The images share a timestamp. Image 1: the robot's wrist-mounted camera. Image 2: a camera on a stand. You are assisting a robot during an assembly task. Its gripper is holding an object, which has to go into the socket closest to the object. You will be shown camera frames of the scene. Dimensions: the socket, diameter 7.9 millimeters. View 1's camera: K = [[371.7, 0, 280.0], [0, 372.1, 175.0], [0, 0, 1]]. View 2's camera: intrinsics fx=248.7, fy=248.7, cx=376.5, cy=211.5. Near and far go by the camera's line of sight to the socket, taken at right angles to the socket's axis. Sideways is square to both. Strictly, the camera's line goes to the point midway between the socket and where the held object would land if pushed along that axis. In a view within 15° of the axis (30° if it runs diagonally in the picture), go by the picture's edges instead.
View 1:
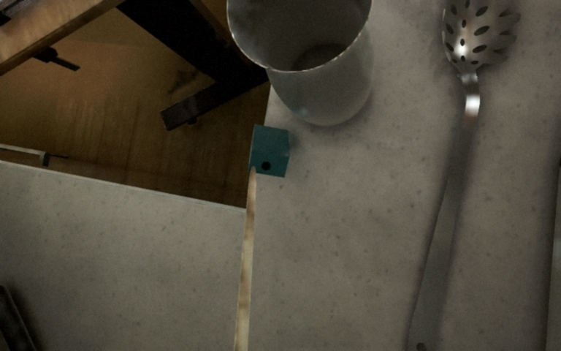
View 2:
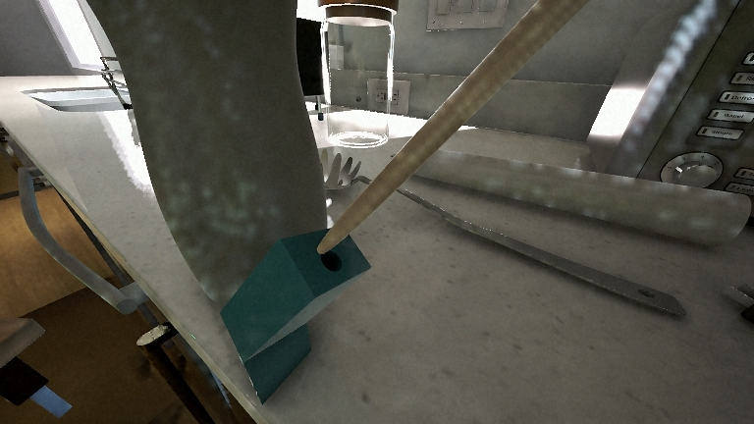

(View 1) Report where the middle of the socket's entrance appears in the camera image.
(266,166)
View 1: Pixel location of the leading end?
(253,167)
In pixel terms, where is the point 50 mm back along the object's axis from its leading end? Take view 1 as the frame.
(250,206)
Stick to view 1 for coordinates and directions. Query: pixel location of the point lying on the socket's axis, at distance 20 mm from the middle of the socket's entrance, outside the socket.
(265,179)
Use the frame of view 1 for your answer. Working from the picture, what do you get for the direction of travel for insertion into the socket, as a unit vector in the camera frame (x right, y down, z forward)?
[-0.01, -0.54, 0.84]
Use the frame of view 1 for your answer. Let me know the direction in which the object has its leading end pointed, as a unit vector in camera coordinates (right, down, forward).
[-0.02, -0.54, 0.84]
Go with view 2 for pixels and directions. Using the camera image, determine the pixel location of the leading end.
(319,251)
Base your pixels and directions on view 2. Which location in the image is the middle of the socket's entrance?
(331,260)
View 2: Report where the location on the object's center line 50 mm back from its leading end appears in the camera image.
(462,104)
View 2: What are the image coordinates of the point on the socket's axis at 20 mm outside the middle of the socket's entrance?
(370,222)
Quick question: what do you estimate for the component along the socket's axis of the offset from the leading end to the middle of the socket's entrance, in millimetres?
7 mm
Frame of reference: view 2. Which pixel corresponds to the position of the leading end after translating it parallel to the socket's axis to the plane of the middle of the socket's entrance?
(306,265)
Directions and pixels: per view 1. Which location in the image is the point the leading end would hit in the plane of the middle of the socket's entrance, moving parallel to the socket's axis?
(253,162)
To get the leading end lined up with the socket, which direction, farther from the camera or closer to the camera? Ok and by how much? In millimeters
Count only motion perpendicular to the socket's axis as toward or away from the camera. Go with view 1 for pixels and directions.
farther, 3 mm
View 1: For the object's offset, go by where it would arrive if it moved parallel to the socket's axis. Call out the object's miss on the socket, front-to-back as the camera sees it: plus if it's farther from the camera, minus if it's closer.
-3 mm
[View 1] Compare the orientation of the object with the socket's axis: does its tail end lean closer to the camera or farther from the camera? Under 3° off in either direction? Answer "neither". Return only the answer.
neither
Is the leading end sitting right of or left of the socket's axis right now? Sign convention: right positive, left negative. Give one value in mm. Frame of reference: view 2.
-4
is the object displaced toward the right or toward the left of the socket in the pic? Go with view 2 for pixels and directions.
toward the left
